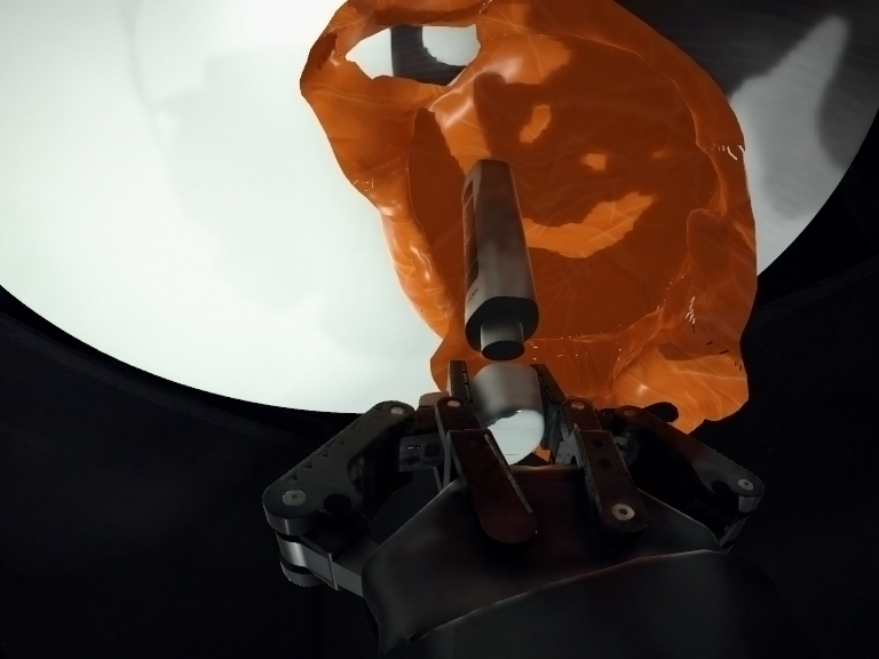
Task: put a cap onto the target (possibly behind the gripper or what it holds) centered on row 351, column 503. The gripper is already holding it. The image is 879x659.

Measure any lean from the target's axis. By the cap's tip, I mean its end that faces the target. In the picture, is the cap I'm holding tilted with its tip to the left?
Yes

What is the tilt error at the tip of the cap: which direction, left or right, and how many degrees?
Left, 2°

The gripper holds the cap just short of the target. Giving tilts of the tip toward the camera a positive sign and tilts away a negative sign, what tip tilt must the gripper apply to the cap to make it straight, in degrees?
+13°

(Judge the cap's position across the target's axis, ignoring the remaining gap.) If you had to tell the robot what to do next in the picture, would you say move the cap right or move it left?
I'd say move it right.

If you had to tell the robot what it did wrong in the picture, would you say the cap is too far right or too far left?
I'd say it's too far left.

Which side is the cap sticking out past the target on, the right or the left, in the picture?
left

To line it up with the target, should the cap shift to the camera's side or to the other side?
the camera's side

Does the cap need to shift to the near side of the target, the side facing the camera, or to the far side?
near
